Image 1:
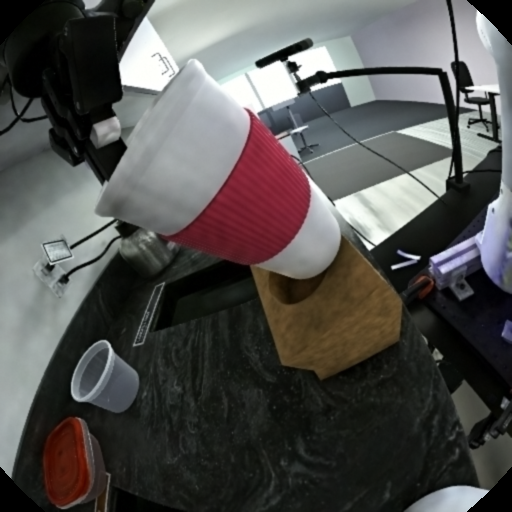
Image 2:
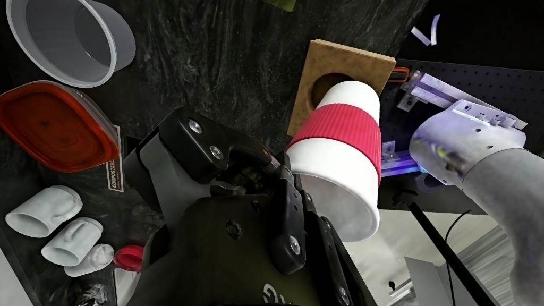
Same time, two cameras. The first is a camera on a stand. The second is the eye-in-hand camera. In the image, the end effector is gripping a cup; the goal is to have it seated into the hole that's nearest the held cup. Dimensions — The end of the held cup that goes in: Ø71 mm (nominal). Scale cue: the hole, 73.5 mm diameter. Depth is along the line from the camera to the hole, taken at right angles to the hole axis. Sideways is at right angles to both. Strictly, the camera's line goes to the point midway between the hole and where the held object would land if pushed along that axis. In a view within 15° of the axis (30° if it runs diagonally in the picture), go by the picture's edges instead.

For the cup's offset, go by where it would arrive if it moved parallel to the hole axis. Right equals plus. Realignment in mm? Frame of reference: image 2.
-22 mm
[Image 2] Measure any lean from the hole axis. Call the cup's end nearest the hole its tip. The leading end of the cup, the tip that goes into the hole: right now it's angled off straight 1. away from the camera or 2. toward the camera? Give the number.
2
